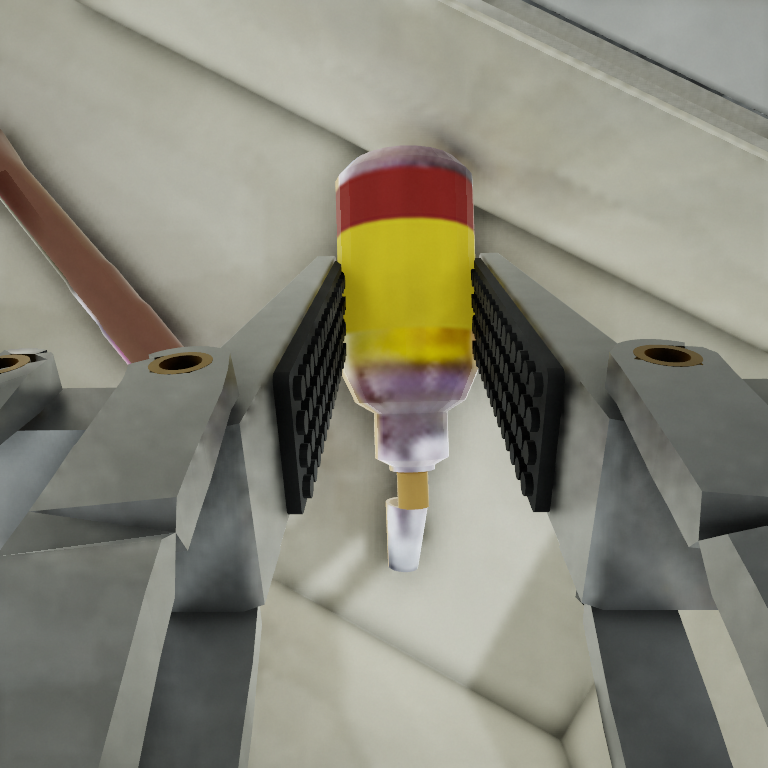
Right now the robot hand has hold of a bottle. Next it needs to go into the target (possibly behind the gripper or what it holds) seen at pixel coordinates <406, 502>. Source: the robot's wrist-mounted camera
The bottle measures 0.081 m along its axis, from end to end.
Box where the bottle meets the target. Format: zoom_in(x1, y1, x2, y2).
zoom_in(300, 370, 510, 580)
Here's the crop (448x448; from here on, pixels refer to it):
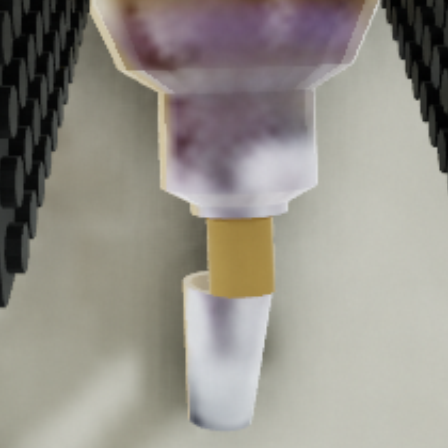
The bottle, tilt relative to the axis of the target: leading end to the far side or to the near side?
Near side
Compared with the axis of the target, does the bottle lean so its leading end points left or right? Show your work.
Leading end at [242, 291]
30 mm back along its center line: [234, 21]
If it were straight, that would be at [258, 22]
The difference has a component of 24.3 px left
At about 9.06 px/mm, that's 24.3 / 9.06 = 2.7 mm
Its back end leans asin(2.7 / 30) = 5° that way, so its leading end points right
Final answer: Right
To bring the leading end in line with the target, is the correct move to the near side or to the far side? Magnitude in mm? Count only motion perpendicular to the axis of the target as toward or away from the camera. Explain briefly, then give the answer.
Leading end at [242, 291], target at [227, 283]
Gap along the axis ≈ 1.6 mm
Pushed straight in, it lands at [241, 305]
Its miss has a component of 20.9 px to the near side
Scale that way ≈ 2.5 px/mm
Offset = 20.9 / 2.5 = 8.4 mm
Final answer: 8.4 mm to the far side
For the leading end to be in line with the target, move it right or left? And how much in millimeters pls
1.7 mm left
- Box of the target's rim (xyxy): [191, 273, 264, 294]
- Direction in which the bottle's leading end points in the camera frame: [0.03, 1.00, -0.02]
